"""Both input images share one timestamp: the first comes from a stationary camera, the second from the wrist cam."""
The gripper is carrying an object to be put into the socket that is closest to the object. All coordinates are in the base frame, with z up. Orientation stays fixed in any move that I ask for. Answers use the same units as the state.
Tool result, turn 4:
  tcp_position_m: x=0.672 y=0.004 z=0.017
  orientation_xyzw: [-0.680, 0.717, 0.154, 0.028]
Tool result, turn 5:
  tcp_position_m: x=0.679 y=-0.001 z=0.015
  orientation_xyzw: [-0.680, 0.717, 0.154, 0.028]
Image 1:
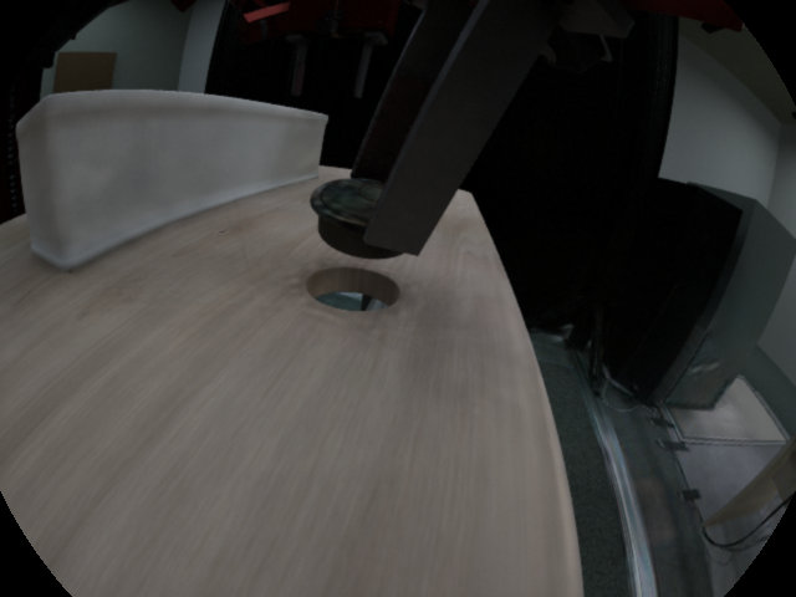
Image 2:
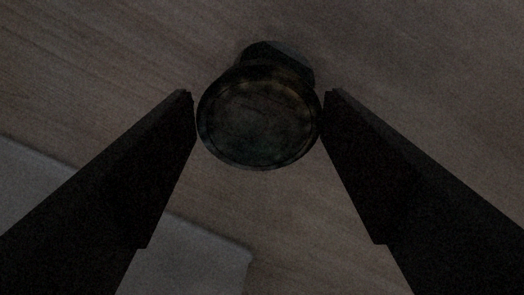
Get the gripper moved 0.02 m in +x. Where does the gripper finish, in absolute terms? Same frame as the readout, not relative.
x=0.699 y=-0.001 z=0.015
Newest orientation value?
[-0.680, 0.717, 0.154, 0.028]
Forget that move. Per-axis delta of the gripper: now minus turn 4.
x=0.007 y=-0.005 z=-0.002
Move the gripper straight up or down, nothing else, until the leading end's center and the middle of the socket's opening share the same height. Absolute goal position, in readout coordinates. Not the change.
x=0.679 y=-0.001 z=-0.012
